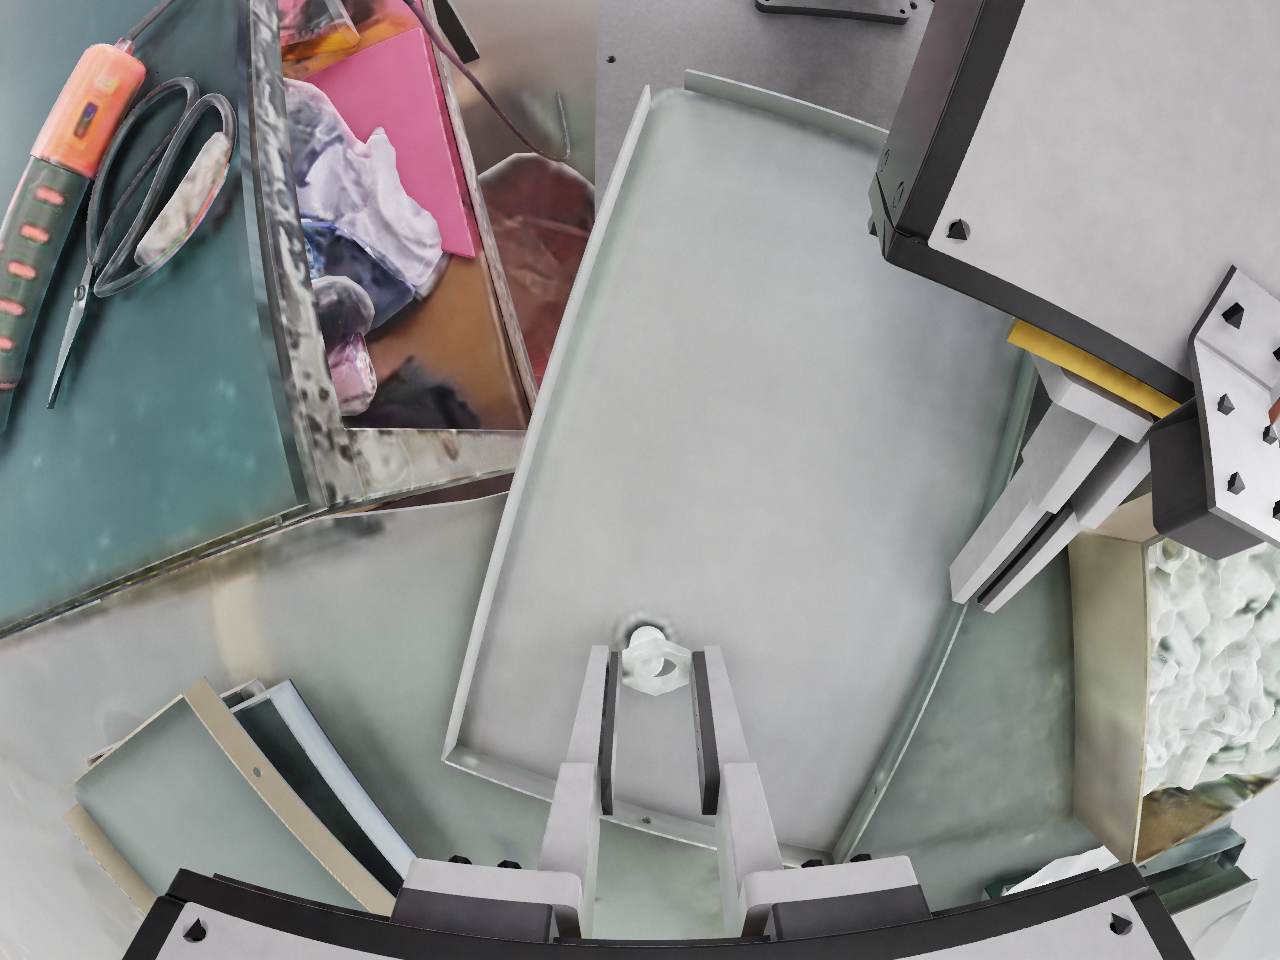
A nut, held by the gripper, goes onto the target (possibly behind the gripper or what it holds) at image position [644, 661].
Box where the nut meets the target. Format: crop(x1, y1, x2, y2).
crop(560, 550, 720, 710)
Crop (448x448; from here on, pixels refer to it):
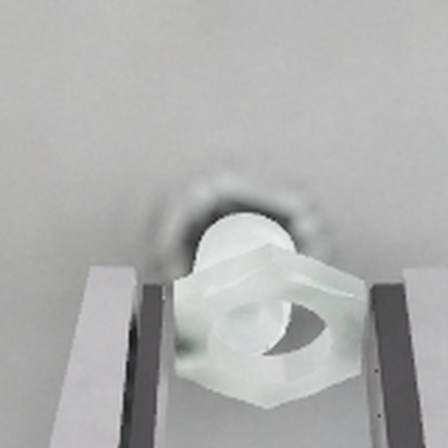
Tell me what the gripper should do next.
Tilt the nut's tail end 7° left and 25° closer to the camera, pivoting on its leading end. Move the nut 3.1 mm left and 7.9 mm farther from the camera. Then push it straight on.
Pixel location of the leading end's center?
(268, 314)
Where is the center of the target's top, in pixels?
(236, 313)
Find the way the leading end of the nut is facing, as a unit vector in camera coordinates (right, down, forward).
[0.00, -0.50, 0.87]
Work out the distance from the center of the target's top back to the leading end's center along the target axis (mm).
19.7 mm
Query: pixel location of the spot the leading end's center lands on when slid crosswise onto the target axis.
(223, 386)
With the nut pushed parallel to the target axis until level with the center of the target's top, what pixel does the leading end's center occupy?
(277, 247)
